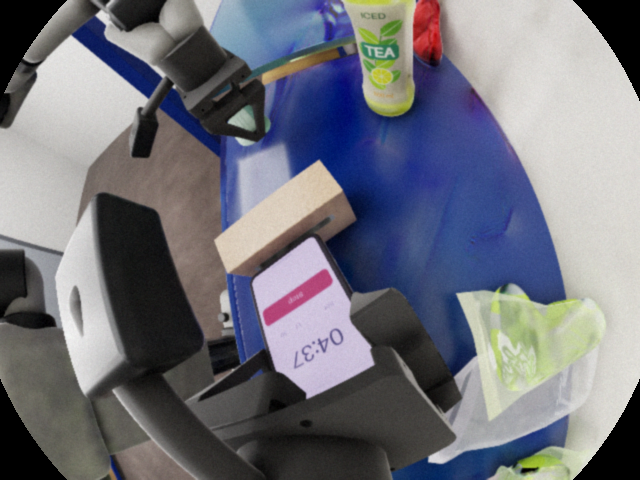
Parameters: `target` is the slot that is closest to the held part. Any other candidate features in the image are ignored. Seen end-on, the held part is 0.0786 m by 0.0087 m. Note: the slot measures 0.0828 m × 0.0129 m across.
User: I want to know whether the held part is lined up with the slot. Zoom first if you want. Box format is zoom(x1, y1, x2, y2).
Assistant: zoom(140, 190, 420, 470)
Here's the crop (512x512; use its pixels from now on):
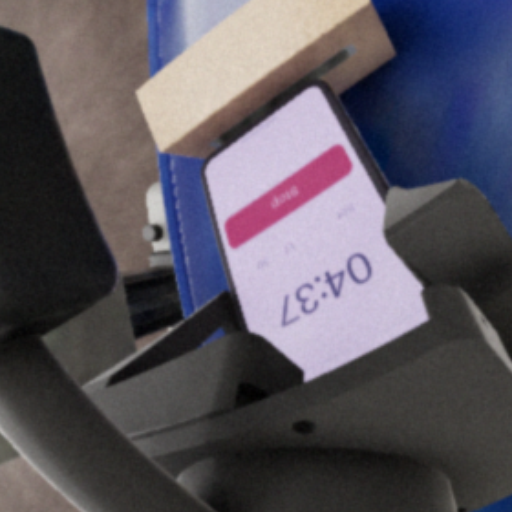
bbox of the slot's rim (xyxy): [212, 47, 351, 144]
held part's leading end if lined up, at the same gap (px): (287, 110)
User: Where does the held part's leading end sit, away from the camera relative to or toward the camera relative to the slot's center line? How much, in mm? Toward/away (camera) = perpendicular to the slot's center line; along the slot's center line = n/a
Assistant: Hard to tell from this view: probably between 7.0 mm toward and 4.0 mm away. I'd look again from closer, or from another side.
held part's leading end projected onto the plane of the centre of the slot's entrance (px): (253, 111)
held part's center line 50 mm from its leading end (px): (290, 203)
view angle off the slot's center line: 68.3 degrees
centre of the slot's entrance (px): (280, 99)
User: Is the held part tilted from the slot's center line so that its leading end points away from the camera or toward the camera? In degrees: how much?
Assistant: away, 24.1 degrees
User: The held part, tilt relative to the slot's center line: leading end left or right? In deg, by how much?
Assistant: right, 5.2 degrees
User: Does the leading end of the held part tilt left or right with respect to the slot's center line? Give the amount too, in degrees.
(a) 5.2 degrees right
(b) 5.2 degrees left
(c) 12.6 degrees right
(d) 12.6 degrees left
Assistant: a
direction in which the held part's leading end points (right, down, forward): [-0.36, -0.63, 0.69]
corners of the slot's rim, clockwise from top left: (212, 141), (345, 47), (351, 55), (224, 144)
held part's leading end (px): (259, 122)
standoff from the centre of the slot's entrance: 6.9 mm
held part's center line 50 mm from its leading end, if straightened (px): (310, 211)
